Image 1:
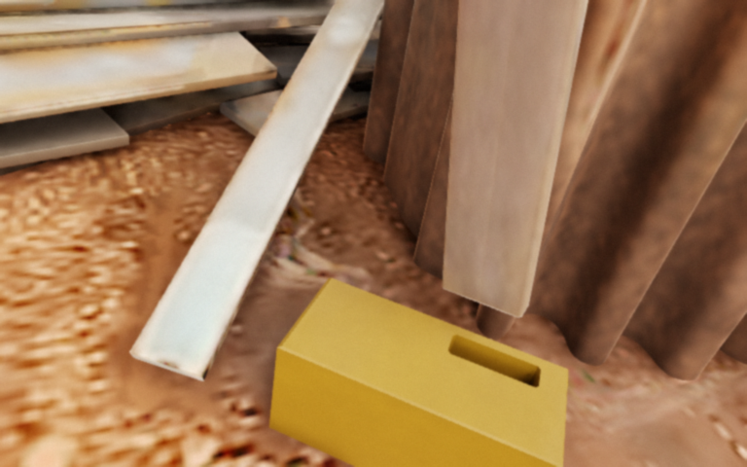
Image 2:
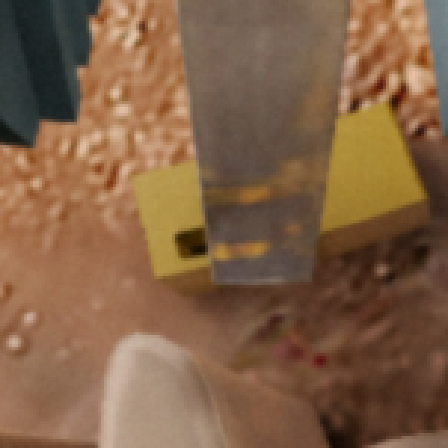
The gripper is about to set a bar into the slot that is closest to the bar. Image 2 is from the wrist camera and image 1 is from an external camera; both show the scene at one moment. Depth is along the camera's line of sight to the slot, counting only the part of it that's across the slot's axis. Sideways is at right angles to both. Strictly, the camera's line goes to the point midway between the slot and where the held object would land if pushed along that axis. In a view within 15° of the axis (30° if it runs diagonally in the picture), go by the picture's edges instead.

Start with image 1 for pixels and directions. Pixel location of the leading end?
(484, 295)
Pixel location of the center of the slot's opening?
(494, 360)
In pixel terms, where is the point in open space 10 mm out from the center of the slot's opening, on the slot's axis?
(508, 330)
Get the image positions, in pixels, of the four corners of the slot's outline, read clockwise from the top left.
(453, 333), (541, 367), (538, 388), (447, 352)
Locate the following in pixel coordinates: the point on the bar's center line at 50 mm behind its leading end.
(508, 102)
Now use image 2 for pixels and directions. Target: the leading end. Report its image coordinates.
(262, 271)
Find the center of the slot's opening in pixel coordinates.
(223, 235)
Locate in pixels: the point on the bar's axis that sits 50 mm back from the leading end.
(262, 191)
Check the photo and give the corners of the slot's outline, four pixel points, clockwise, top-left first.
(173, 234), (265, 209), (273, 235), (180, 260)
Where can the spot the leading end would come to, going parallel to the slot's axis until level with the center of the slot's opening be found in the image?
(267, 276)
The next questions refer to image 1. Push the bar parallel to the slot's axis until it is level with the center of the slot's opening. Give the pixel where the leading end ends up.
(476, 316)
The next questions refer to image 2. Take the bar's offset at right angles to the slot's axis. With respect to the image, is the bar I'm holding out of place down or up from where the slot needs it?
down
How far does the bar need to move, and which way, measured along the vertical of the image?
10 mm toward the top
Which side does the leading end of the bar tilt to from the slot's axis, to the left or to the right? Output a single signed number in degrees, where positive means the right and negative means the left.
-9
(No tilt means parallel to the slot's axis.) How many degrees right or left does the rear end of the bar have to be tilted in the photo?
9° left.
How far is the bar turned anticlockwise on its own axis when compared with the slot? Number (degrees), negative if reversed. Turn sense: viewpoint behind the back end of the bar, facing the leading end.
-13
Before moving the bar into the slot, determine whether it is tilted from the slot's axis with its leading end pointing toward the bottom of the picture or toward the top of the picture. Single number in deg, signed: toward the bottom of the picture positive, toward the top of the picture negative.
+7
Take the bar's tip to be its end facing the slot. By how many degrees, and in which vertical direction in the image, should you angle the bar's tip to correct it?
7° up
